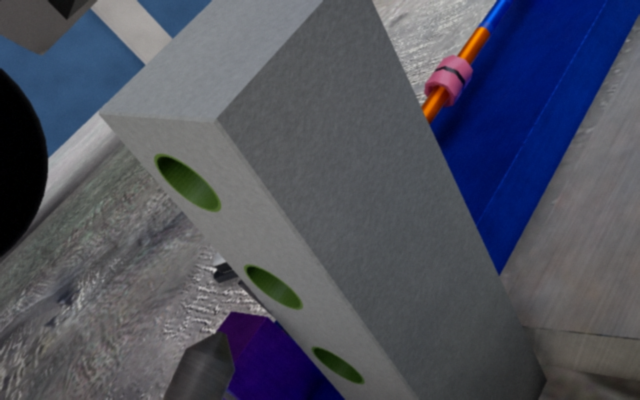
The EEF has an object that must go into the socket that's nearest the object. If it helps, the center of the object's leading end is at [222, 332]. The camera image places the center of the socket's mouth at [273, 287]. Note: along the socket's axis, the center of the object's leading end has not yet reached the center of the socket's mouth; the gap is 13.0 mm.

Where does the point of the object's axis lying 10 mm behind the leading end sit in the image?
[203, 374]
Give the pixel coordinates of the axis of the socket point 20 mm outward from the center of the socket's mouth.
[218, 362]
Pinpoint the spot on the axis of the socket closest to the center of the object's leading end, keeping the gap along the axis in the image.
[238, 334]
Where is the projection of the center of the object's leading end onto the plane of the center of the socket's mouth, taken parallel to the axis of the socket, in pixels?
[255, 288]
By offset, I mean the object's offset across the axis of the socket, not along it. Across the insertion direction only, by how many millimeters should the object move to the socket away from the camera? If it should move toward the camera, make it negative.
-9.1 mm
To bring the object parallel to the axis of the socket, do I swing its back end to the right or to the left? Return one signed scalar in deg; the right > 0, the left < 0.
-13
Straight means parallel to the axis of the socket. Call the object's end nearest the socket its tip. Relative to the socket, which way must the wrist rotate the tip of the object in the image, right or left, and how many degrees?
Right, 13 degrees
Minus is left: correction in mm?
3.2 mm
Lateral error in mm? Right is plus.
-3.2 mm
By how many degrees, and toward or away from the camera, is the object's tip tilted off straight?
2 degrees, toward the camera.
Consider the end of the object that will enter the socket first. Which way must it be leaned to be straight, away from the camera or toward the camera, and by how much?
Away from the camera, 2°
